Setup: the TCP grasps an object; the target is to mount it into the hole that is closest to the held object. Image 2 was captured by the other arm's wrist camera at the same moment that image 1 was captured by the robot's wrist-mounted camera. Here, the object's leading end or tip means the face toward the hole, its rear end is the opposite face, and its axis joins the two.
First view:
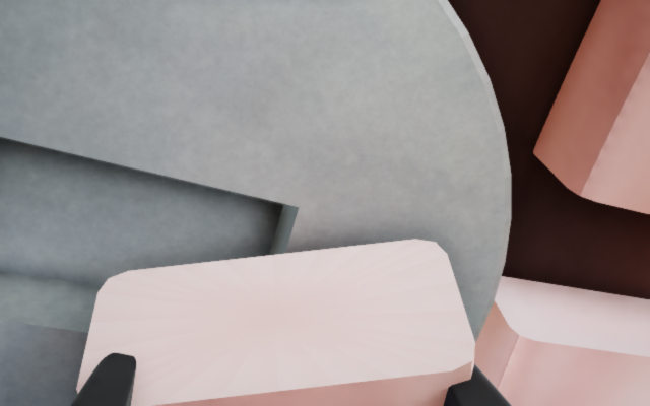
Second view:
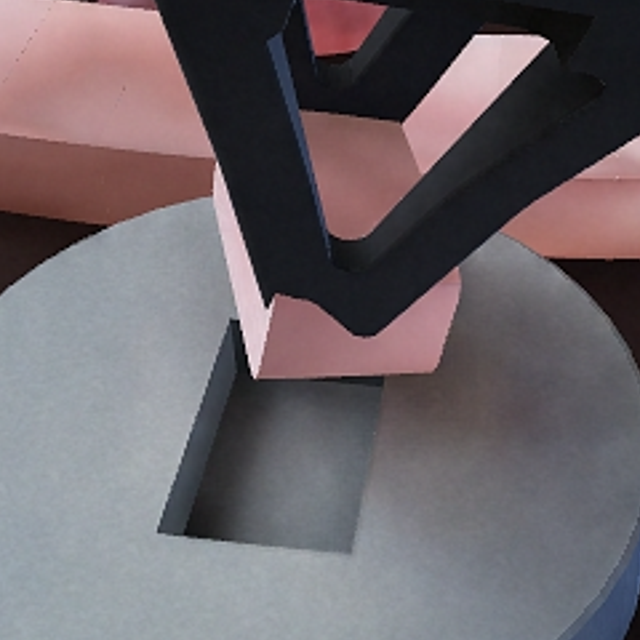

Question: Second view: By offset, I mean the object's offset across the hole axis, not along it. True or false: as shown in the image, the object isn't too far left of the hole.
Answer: True

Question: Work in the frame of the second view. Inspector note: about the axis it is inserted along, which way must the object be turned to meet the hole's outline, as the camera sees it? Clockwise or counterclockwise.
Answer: clockwise

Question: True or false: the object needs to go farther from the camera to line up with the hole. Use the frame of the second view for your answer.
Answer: False

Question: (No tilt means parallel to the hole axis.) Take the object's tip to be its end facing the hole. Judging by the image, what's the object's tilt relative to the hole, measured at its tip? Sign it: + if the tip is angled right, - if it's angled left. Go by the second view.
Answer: -13.0°

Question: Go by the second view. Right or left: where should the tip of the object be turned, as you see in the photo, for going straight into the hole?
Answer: right

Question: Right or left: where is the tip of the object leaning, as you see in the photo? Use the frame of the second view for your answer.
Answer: left

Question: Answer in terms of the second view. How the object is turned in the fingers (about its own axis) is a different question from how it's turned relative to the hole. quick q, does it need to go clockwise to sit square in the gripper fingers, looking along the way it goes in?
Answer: yes
